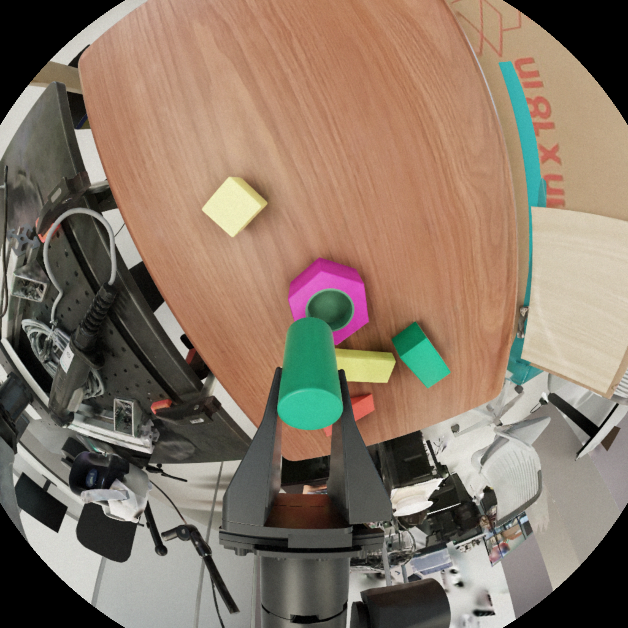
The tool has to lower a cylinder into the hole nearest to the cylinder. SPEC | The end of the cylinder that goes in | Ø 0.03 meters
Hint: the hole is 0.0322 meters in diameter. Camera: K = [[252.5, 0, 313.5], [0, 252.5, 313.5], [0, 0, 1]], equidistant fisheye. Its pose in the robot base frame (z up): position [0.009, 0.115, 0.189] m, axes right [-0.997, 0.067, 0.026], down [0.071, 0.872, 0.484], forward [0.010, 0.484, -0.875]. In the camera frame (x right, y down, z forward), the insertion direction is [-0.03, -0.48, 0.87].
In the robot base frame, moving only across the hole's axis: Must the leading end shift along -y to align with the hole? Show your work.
Move right ≈ 15.2 mm, along [-1.00, -0.02, 0.00]
Move to the far side ≈ -4.3 mm, along [-0.02, 1.00, 0.00]
y: 15.2 × -0.02 + -4.3 × 1.0 = -4.6 mm
Answer: Yes
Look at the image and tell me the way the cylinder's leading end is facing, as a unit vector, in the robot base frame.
[0.00, 0.01, -1.00]
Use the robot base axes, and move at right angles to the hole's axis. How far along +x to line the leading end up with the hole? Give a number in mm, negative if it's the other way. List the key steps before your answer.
Move right ≈ 15.2 mm, along [-1.00, -0.02, 0.00]
Move to the far side ≈ -4.3 mm, along [-0.02, 1.00, 0.00]
x: 15.2 × -1.0 + -4.3 × -0.02 = -15.1 mm
Answer: -15.1
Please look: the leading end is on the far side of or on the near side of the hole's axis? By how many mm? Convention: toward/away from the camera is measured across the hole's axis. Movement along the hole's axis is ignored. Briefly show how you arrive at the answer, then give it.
Leading end at [309, 336], hole at [329, 311]
Gap along the axis ≈ 23.5 mm
Pushed straight in, it lands at [309, 318]
Its miss has a component of 5.3 px to the far side
Scale that way ≈ 1.22 px/mm
Offset = 5.3 / 1.22 = 4.3 mm
Answer: 4.3 mm to the far side
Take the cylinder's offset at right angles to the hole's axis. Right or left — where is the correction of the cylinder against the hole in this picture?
Right
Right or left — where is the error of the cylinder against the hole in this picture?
Left
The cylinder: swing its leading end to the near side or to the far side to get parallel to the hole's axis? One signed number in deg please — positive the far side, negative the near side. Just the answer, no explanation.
-1
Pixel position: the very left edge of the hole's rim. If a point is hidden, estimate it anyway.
[307, 313]
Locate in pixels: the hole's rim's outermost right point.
[352, 309]
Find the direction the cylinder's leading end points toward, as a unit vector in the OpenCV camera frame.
[-0.02, -0.47, 0.88]
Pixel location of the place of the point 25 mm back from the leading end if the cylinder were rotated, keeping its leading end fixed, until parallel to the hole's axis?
[310, 361]
